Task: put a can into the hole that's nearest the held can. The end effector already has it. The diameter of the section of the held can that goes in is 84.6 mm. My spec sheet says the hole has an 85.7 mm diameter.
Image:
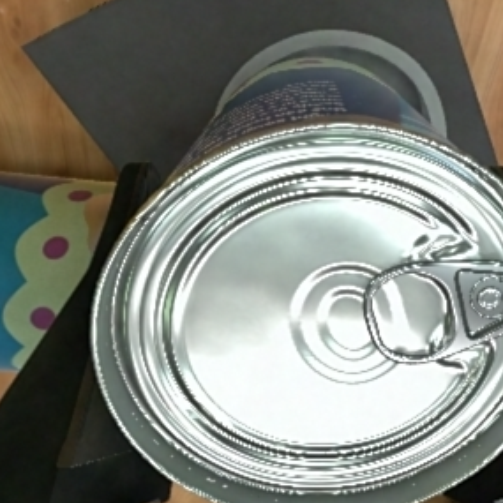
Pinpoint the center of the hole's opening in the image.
x=330, y=147

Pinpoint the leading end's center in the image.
x=314, y=161

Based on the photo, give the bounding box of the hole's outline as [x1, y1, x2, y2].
[226, 45, 432, 229]

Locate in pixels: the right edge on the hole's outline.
x=433, y=137

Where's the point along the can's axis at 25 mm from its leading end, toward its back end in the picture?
x=317, y=183

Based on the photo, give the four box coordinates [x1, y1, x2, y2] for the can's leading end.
[209, 56, 415, 254]

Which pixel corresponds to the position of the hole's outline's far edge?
x=338, y=229

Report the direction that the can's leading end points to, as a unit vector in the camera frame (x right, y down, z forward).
[-0.06, -0.30, 0.95]

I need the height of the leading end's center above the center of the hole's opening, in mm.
9

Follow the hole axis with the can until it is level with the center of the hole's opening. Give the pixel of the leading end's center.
x=314, y=151

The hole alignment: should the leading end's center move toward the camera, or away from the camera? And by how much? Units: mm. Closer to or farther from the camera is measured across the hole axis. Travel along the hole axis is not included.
1 mm toward

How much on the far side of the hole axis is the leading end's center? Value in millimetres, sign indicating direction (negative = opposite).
1

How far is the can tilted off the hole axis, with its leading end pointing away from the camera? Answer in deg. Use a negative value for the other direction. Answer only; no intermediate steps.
11

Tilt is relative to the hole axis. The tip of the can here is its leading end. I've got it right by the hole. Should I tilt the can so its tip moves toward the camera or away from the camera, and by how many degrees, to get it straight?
Tip toward the camera, 11°

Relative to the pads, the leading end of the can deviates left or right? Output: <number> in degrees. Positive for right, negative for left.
-1

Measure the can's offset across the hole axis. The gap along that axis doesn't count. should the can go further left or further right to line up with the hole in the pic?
further right

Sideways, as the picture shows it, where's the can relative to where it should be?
Too far left
